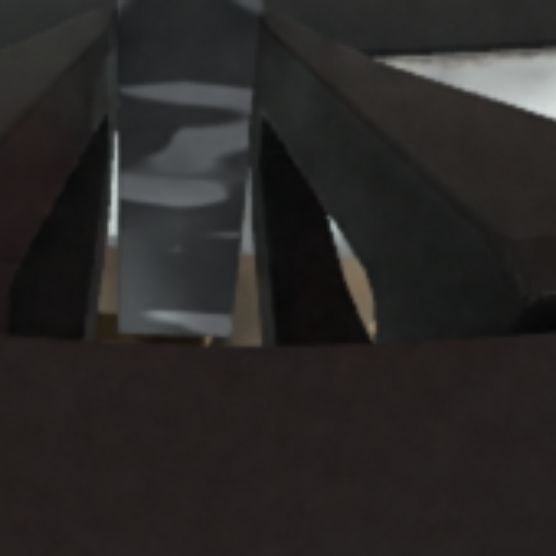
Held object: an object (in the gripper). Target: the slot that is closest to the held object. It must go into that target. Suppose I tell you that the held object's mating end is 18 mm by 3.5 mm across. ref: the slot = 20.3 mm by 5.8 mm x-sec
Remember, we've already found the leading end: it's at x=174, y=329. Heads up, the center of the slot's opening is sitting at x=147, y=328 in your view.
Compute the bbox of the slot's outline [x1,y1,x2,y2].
[83, 311, 211, 345]
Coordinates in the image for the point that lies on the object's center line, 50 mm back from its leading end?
x=187, y=71
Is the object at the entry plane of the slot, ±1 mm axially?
Yes
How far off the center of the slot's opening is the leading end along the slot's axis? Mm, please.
0.7 mm
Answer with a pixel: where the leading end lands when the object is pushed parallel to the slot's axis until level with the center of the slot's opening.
x=173, y=331
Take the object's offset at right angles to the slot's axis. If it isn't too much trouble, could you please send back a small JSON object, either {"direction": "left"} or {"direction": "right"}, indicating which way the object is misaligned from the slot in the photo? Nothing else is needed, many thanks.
{"direction": "right"}
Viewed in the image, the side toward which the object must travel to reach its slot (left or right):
Left
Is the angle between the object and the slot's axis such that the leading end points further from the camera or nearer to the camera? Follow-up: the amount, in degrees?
Further, 1°
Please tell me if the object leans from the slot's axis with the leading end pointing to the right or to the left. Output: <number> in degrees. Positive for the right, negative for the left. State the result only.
+5
